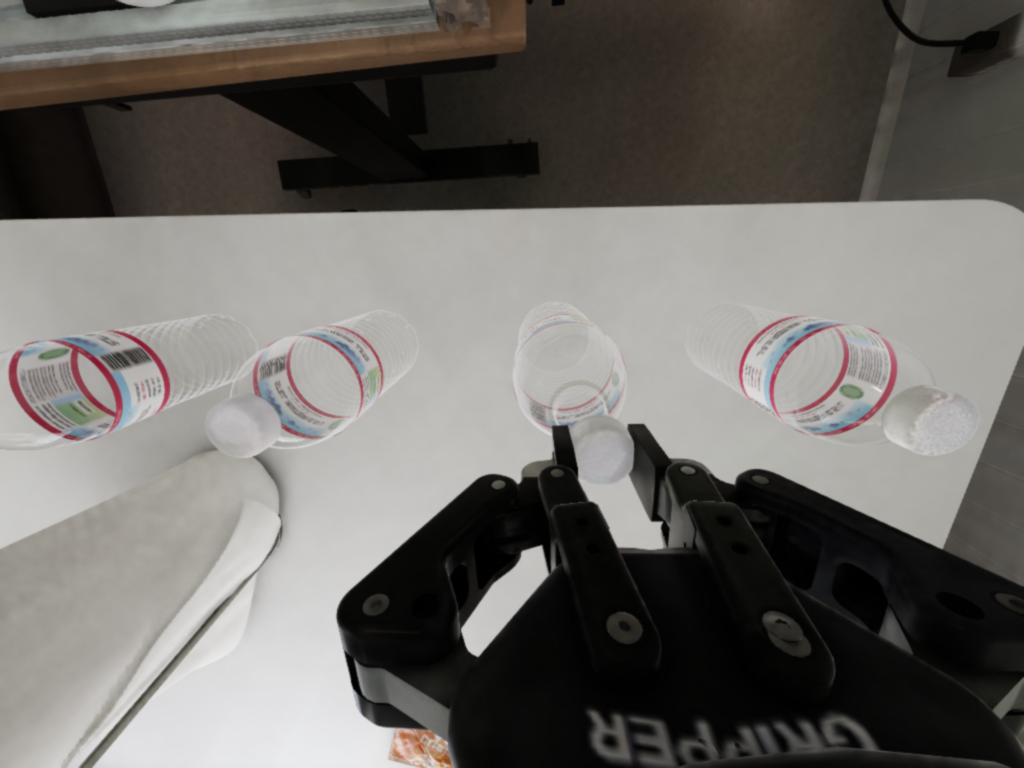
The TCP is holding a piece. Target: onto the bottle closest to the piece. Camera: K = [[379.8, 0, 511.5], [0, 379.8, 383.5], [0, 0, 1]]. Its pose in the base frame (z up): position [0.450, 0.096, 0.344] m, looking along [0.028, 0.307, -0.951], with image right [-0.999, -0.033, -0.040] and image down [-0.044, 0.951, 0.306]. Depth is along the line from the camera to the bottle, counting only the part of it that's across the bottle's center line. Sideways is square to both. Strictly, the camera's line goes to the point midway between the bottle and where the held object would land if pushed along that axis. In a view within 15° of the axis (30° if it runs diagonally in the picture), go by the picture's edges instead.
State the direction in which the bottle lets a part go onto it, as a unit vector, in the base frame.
[0.00, 0.00, -1.00]
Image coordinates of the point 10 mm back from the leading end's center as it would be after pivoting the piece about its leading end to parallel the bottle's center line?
[601, 456]
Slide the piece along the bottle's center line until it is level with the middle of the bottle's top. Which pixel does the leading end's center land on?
[596, 443]
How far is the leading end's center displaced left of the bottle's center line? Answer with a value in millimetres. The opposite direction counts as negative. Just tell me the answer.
-2.3
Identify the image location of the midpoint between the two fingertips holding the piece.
[596, 445]
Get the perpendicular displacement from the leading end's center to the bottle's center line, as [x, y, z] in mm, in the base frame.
[7.2, -11.0, 0.0]
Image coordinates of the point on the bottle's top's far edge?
[590, 441]
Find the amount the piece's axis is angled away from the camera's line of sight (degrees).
27 degrees
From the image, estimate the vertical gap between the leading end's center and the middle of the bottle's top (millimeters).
1.7 mm
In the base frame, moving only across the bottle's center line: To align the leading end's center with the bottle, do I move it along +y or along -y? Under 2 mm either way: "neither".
-y
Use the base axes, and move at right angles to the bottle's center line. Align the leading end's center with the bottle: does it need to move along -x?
no
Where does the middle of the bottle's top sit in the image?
[582, 419]
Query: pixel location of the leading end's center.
[597, 445]
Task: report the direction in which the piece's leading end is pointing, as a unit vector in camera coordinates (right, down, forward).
[0.06, -0.28, 0.96]
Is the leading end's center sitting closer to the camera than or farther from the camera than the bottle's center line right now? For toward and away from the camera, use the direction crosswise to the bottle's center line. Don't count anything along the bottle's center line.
farther
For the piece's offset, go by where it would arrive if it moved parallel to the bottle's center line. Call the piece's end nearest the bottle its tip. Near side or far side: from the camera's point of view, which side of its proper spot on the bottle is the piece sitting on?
Far side
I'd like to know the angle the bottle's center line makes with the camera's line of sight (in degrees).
24 degrees
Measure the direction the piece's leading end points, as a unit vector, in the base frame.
[-0.02, 0.02, -1.00]
